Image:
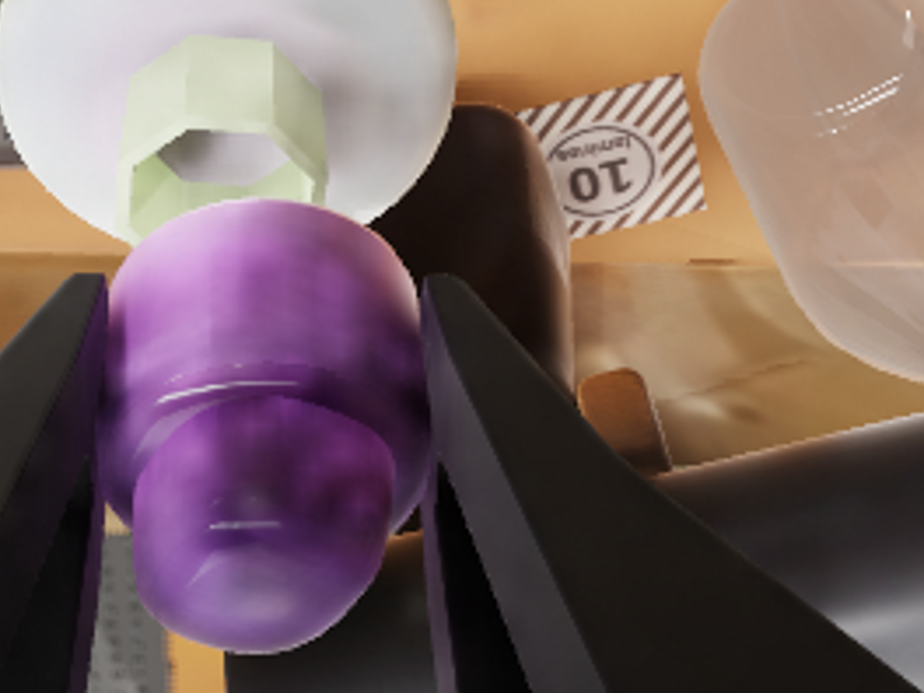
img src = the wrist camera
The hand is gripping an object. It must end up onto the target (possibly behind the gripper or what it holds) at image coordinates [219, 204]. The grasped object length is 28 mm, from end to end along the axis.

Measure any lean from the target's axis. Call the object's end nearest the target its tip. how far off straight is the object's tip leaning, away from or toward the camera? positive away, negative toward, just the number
-3°
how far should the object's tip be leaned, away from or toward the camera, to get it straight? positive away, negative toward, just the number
+3°
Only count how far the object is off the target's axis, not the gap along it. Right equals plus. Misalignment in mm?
4.3 mm
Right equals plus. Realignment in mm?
-4.3 mm
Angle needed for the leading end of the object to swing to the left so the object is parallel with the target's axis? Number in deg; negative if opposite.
-1
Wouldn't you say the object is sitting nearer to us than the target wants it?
Yes
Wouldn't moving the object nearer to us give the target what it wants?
No
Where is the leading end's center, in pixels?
(262, 308)
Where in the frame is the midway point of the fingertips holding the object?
(264, 330)
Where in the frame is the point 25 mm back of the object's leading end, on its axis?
(265, 558)
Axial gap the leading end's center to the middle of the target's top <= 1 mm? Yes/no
no
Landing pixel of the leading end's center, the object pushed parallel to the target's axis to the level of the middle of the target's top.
(263, 190)
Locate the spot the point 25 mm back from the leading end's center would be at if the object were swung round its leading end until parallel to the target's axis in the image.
(259, 544)
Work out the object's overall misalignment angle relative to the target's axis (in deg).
4 degrees
